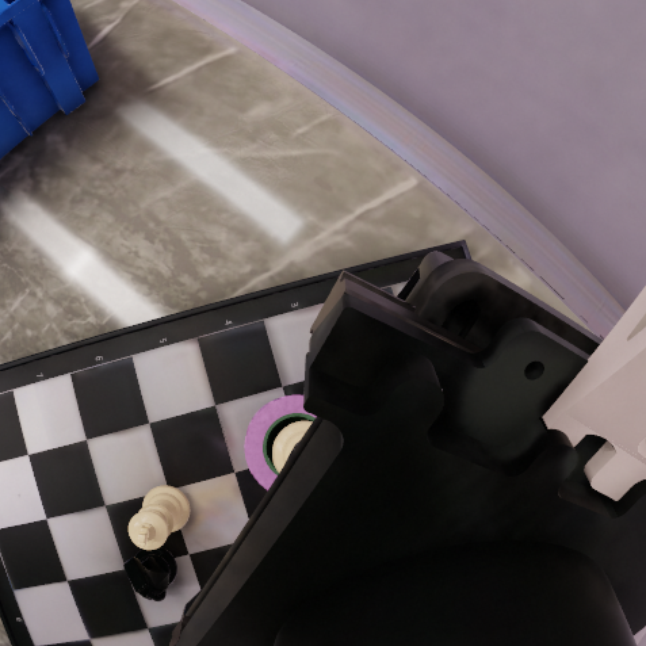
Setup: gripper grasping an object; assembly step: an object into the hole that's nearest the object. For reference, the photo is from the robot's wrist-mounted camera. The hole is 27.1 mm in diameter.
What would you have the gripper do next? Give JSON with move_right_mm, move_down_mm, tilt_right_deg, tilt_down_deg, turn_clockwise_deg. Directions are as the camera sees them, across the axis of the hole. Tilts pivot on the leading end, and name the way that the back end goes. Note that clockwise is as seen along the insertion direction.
{"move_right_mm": -0.3, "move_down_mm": -0.2, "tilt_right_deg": -7, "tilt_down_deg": -4, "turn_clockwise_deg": 0}
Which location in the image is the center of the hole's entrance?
(297, 447)
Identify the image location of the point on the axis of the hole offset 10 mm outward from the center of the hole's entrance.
(299, 449)
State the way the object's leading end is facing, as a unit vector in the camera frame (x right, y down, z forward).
[-0.21, 0.06, 0.98]
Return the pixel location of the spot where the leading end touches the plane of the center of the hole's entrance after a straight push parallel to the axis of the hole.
(298, 447)
